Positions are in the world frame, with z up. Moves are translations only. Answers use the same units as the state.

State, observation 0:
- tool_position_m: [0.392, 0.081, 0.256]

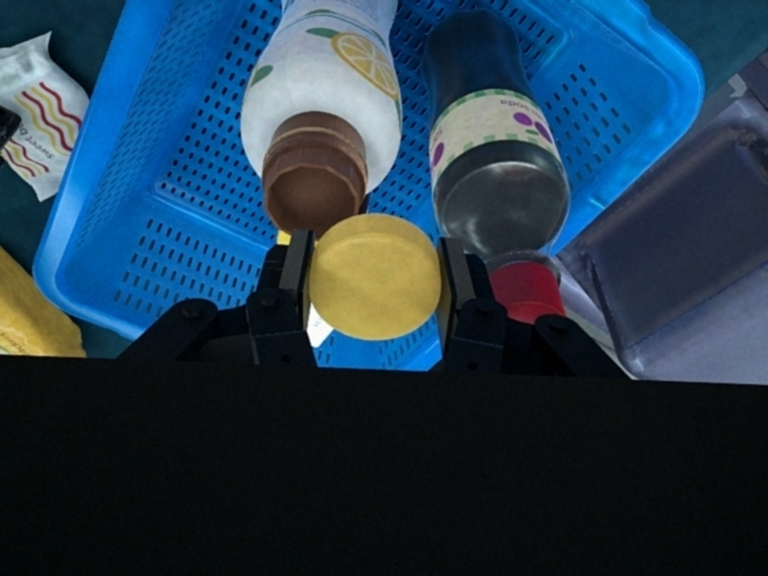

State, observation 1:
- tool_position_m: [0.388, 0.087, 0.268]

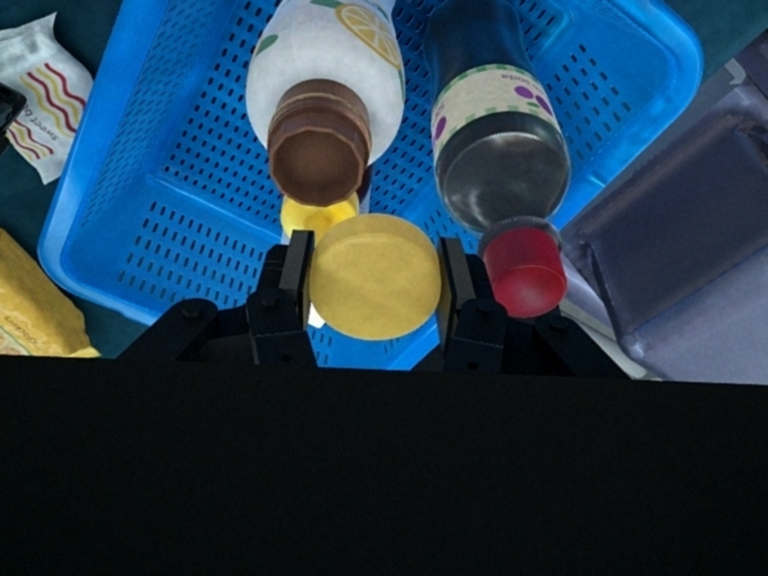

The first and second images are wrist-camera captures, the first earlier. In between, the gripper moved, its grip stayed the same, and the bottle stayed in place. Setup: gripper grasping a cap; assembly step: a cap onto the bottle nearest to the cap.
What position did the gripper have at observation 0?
[0.392, 0.081, 0.256]
